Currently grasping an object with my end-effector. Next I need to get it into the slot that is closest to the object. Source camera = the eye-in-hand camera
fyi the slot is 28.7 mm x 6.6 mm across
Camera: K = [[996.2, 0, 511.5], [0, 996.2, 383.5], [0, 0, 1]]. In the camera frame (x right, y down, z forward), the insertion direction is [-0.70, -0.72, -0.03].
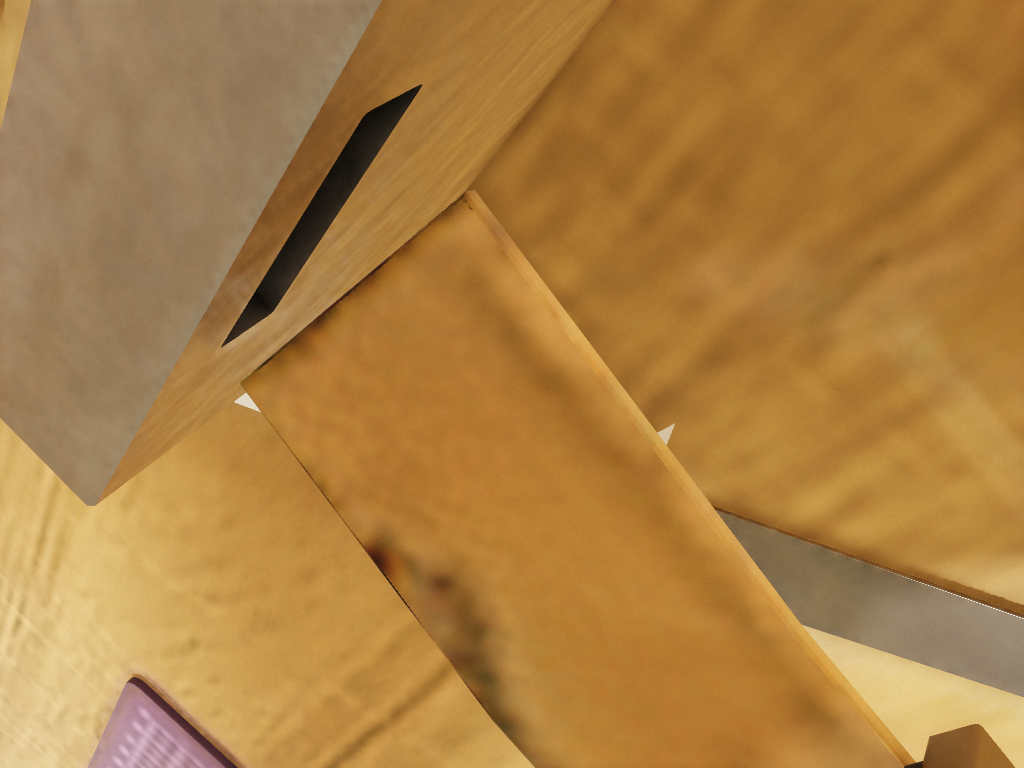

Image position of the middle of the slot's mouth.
[311, 229]
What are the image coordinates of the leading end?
[350, 287]
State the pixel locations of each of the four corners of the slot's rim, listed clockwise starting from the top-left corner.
[365, 113], [424, 81], [272, 312], [219, 349]
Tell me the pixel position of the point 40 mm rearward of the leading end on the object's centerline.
[667, 688]
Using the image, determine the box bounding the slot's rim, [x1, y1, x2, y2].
[219, 81, 424, 349]
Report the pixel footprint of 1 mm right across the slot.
13.6
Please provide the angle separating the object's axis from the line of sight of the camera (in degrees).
82°
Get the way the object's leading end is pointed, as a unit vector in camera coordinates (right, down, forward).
[-0.62, -0.78, -0.03]
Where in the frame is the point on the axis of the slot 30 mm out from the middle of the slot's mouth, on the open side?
[594, 520]
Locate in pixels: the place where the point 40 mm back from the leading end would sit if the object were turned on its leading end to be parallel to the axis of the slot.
[707, 654]
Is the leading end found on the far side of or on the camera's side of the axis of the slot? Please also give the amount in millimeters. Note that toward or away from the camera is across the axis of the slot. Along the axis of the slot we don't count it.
far side, 3.8 mm
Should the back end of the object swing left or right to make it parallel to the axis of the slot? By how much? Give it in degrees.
right, 6°
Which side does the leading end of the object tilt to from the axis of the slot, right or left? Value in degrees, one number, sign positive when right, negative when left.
+6
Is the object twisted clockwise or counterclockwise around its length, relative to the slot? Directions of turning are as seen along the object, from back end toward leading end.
clockwise
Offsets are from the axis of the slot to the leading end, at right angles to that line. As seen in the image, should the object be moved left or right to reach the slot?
Right
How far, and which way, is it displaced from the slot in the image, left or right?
0.9 mm left
